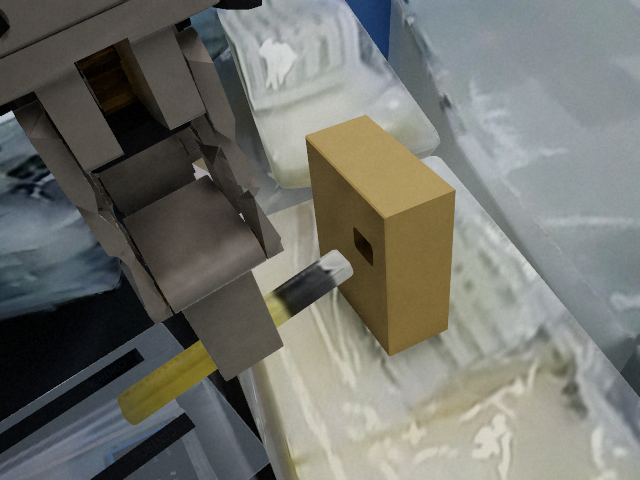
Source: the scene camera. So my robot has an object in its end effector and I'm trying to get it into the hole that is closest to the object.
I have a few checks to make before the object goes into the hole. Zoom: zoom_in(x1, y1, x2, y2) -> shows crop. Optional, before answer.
zoom_in(260, 170, 480, 390)
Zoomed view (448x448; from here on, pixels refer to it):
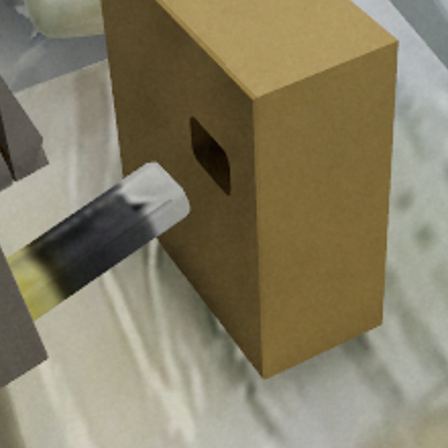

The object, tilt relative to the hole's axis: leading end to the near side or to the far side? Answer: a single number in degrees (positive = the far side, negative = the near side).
-7.4

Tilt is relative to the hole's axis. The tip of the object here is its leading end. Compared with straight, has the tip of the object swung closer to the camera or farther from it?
closer

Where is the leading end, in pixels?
[174, 184]

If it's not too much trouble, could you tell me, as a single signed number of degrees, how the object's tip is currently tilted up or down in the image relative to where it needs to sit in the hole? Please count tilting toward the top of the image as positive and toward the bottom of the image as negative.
+11.8°

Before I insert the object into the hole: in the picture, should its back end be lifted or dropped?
Lifted

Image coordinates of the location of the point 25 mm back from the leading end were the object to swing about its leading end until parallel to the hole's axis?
[32, 243]

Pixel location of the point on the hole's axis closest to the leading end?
[164, 174]

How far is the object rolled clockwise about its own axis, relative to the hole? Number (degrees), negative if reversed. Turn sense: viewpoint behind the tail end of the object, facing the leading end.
+1.0

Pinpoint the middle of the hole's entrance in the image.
[210, 155]

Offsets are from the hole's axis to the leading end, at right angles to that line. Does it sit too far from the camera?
No.

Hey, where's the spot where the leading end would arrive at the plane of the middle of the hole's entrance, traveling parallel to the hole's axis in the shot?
[220, 165]

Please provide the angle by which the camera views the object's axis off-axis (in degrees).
79.9°

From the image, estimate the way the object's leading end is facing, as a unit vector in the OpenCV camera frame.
[0.82, -0.55, 0.16]
